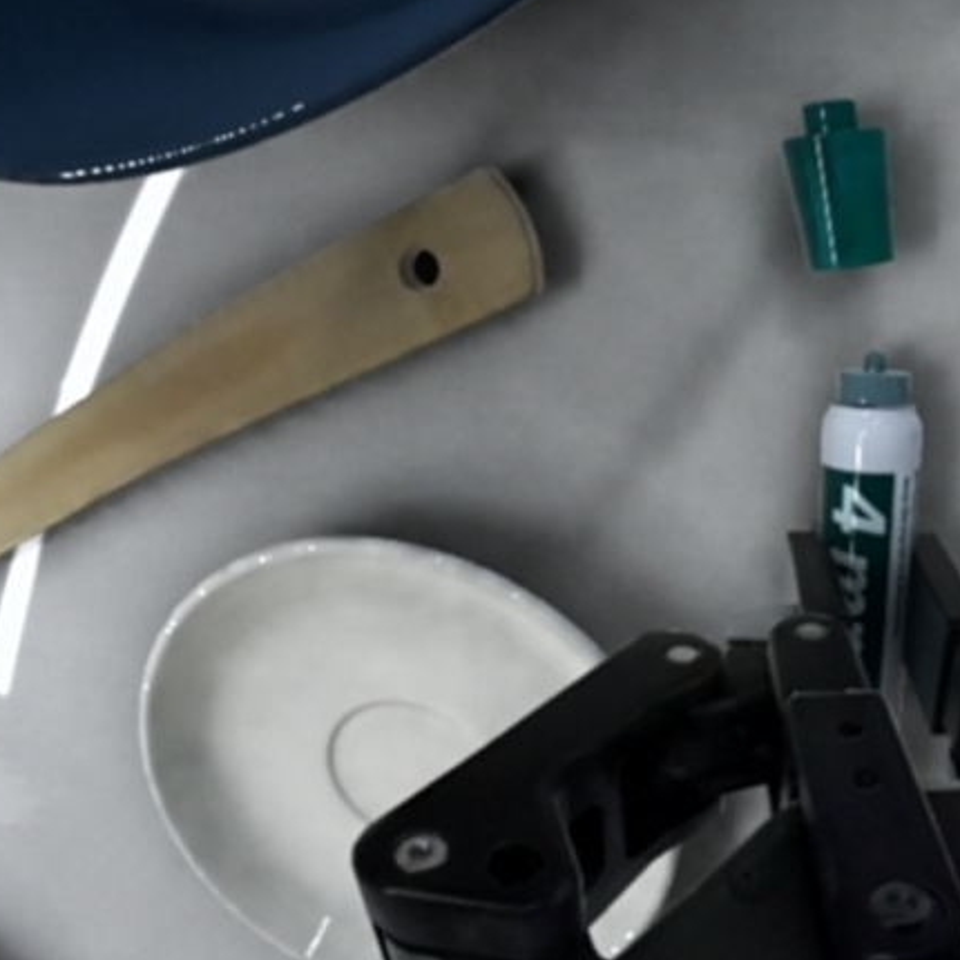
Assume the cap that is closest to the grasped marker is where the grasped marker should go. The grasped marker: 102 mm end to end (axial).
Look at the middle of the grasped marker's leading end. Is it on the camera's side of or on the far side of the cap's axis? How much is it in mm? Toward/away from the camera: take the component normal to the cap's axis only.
Hard to tell from this view: somewhere between 8.0 mm to the camera's side and 12.0 mm to the far side. A closer look or another angle would help.

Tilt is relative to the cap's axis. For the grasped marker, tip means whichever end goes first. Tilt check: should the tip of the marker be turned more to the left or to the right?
left

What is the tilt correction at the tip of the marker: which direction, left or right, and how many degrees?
Left, 9°

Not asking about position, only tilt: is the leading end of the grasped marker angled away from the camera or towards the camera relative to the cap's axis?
away
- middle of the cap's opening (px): (852, 264)
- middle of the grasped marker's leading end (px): (875, 350)
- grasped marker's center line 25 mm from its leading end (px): (869, 491)
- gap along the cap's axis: 15.4 mm
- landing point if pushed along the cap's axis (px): (863, 262)
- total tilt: 11°
